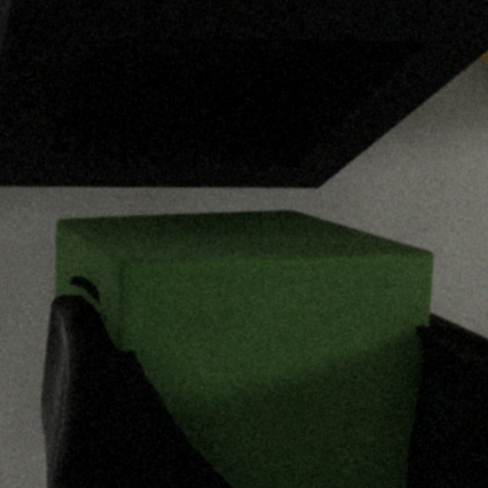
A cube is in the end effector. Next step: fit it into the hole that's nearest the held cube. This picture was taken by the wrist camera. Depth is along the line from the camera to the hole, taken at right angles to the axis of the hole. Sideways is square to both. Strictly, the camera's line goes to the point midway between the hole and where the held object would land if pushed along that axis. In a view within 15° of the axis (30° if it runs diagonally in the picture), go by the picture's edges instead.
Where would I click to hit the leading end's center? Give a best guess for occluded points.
[220, 230]
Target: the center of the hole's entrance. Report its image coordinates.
[208, 111]
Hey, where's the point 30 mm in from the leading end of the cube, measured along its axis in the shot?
[215, 456]
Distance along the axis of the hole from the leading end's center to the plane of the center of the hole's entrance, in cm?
1.6 cm
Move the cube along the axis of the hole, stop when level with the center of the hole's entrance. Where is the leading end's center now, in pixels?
[206, 113]
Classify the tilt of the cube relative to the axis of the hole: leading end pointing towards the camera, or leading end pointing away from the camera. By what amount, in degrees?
towards, 26 deg
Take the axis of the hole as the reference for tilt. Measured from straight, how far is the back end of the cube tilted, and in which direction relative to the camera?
26°, away from the camera
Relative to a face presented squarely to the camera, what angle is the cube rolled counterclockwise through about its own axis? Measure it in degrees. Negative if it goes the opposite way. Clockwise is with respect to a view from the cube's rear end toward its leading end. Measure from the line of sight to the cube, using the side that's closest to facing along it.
-22
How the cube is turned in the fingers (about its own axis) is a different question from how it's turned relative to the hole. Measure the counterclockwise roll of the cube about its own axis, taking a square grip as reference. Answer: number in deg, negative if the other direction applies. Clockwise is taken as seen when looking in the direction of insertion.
0
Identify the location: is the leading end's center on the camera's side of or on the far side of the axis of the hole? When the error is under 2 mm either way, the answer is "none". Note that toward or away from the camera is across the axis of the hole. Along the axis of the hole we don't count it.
none
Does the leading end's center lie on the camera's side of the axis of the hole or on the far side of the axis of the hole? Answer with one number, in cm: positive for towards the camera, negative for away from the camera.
0.0
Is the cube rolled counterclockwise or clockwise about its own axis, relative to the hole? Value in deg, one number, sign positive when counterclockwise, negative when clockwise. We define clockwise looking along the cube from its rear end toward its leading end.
-1
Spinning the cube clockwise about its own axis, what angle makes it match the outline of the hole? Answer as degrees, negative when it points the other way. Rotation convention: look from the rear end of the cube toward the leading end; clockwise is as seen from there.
-1
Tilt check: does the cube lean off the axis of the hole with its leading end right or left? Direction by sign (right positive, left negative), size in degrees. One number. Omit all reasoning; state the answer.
8
